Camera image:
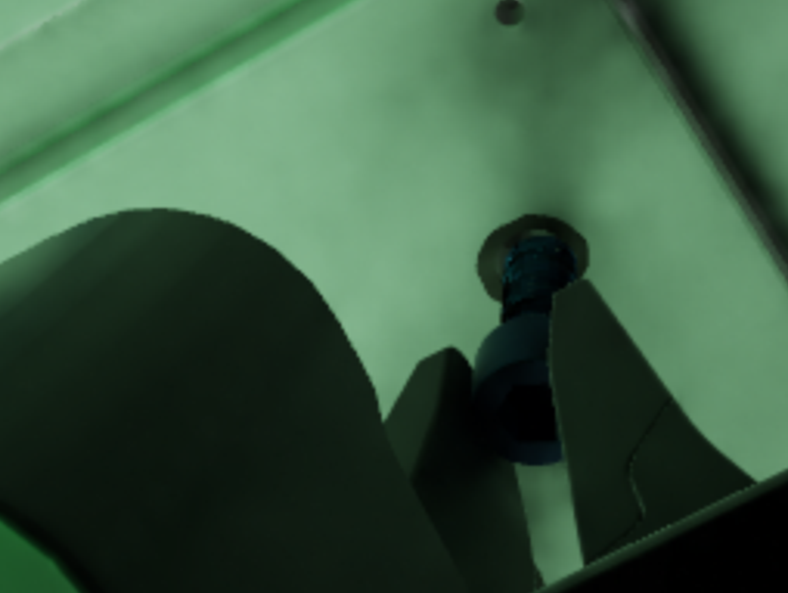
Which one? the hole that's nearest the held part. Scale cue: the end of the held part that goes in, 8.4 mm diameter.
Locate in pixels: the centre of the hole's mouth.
(533, 263)

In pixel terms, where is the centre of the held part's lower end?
(540, 264)

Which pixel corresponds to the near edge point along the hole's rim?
(527, 230)

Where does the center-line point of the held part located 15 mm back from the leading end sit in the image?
(538, 340)

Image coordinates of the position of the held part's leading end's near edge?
(535, 232)

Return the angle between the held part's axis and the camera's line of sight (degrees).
31

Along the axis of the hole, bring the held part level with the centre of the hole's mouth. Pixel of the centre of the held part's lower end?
(537, 244)

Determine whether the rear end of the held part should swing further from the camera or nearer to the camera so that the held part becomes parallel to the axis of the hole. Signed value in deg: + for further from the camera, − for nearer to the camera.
1

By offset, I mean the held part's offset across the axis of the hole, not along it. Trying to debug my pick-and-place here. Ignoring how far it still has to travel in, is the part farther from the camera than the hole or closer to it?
Closer

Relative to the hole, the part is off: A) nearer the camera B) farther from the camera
A

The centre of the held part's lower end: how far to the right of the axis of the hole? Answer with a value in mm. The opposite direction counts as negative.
1

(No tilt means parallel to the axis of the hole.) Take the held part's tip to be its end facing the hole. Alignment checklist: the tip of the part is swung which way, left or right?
right

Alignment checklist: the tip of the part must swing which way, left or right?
left
